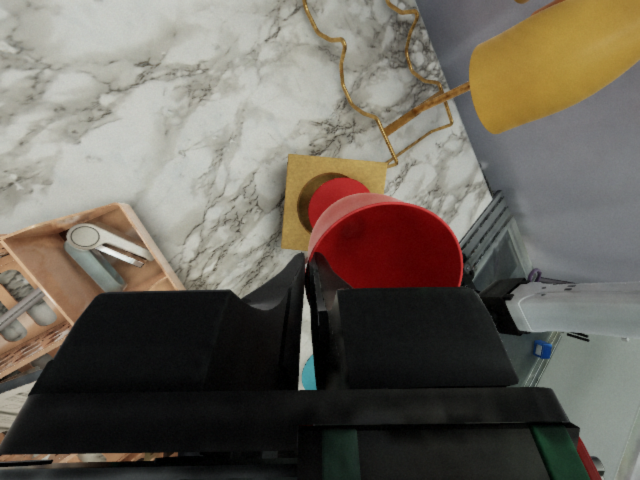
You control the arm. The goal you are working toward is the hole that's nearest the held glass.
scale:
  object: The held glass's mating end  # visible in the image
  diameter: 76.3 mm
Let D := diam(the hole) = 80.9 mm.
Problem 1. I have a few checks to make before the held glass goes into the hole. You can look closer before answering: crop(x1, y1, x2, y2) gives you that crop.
crop(220, 100, 430, 310)
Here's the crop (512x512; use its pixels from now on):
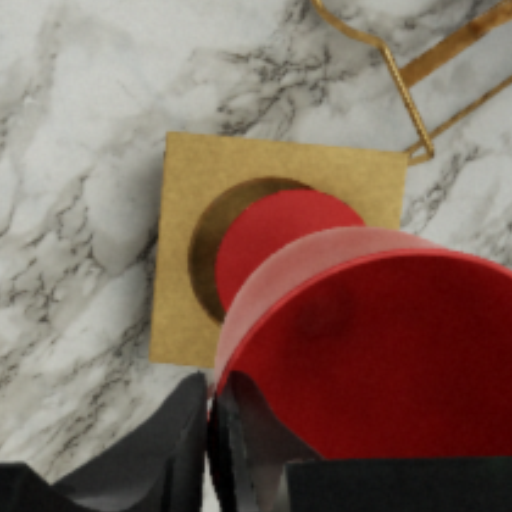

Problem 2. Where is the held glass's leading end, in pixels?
[296, 272]

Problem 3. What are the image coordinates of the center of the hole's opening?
[270, 261]

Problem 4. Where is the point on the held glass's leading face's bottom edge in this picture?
[293, 349]

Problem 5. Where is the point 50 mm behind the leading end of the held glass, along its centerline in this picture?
[314, 300]

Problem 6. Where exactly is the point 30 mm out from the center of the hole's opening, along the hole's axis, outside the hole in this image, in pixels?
[271, 260]

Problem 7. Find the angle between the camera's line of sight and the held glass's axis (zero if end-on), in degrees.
15 degrees

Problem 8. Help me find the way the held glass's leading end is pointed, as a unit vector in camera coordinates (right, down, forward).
[-0.06, -0.33, 0.94]

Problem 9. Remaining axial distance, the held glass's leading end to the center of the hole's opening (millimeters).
Unclear when looking along the axis: roughly 5 to 37 mm. A look from the side would settle it.

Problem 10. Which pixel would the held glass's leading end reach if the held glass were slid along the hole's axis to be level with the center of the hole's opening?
[295, 272]

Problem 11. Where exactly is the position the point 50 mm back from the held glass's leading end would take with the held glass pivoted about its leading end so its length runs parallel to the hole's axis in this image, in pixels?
[302, 272]

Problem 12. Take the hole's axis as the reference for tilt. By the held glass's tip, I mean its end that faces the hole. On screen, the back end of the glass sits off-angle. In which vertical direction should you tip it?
Up

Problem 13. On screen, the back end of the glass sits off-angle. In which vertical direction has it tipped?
Down

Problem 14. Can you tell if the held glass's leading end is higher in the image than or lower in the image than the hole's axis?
Lower

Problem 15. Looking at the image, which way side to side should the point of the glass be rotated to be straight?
Right

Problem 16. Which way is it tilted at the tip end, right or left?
left

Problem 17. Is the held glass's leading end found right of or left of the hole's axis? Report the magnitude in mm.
Right, 12 mm

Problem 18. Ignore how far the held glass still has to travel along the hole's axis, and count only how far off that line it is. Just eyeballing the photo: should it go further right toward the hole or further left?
It should go further left.
